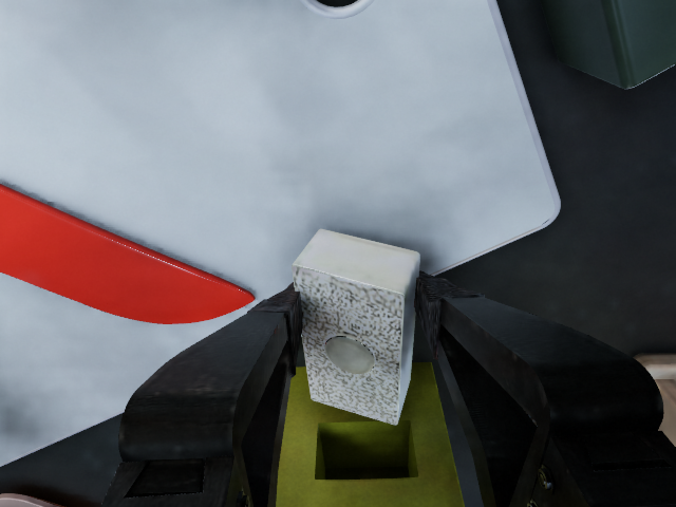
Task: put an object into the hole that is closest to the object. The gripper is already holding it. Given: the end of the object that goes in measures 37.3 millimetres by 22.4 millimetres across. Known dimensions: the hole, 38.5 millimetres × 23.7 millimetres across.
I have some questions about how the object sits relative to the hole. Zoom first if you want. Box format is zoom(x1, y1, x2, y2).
zoom(220, 147, 580, 507)
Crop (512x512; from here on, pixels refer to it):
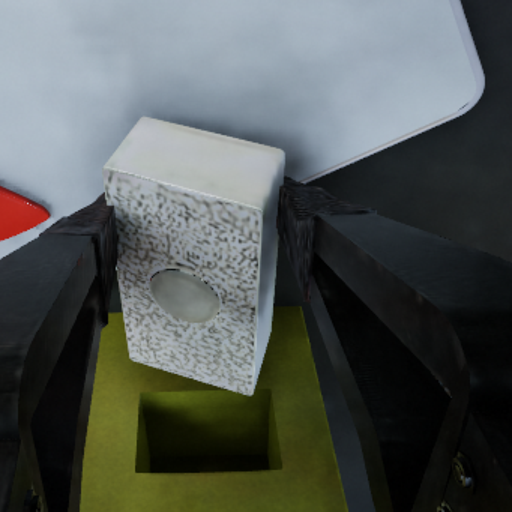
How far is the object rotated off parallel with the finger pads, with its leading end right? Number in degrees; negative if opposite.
2
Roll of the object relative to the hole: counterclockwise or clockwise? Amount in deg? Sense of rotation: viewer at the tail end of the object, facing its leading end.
Clockwise, 21°
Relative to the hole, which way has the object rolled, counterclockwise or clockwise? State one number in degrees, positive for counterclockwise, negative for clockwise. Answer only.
-21
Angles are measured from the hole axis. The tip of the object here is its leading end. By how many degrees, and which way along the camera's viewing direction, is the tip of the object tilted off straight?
2° away from the camera
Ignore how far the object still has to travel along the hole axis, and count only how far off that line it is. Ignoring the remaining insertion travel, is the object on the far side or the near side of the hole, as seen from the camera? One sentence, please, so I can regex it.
It is on the far side.
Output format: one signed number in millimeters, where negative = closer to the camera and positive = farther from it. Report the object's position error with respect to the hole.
19.5
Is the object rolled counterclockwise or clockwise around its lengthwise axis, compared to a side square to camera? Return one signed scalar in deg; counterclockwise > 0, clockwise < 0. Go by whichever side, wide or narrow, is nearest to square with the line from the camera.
-21
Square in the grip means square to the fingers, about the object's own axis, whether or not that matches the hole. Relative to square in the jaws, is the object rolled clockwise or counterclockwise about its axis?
Clockwise
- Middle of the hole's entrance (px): [206, 429]
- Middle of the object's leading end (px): [201, 346]
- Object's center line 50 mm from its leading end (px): [194, 220]
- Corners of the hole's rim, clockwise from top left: [139, 392], [270, 388], [283, 470], [134, 474]
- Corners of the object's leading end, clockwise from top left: [157, 302], [271, 332], [252, 397], [129, 360]
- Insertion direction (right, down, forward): [0.07, 0.83, 0.55]
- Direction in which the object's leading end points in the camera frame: [0.07, 0.81, 0.58]
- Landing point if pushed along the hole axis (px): [202, 368]
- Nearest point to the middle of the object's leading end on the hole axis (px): [205, 407]
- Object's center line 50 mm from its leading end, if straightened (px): [193, 216]
